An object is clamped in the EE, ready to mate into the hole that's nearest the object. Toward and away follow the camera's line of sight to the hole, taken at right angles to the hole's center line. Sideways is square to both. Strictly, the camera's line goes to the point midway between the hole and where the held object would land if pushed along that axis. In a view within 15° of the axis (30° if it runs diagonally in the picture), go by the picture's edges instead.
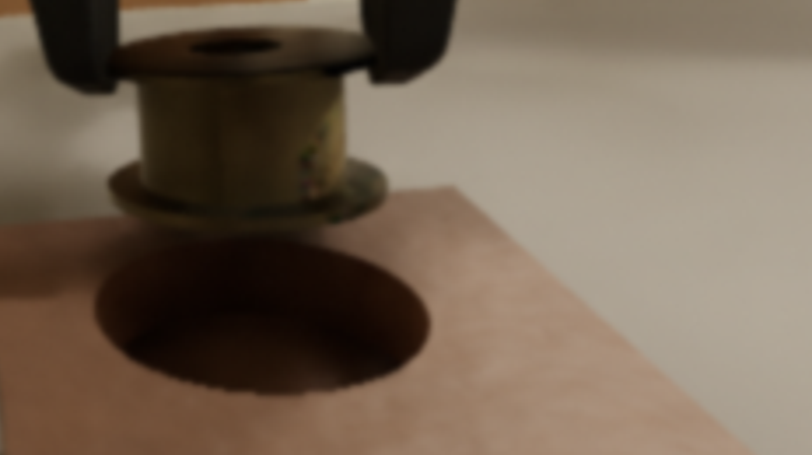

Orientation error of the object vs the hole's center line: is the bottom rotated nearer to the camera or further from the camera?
Nearer

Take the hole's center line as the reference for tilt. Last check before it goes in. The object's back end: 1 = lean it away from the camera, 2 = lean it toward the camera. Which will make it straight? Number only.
2

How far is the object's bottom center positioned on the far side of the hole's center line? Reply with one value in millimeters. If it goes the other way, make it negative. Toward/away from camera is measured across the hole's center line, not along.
+9

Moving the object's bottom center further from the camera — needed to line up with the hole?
No
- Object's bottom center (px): (241, 190)
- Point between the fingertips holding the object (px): (236, 88)
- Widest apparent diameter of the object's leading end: 280 px
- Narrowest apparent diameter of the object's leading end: 75 px
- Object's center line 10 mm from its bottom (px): (236, 68)
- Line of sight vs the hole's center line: 60.4 degrees
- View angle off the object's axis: 73.0 degrees
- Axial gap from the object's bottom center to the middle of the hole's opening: 5 mm
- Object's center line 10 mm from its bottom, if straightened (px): (236, 72)
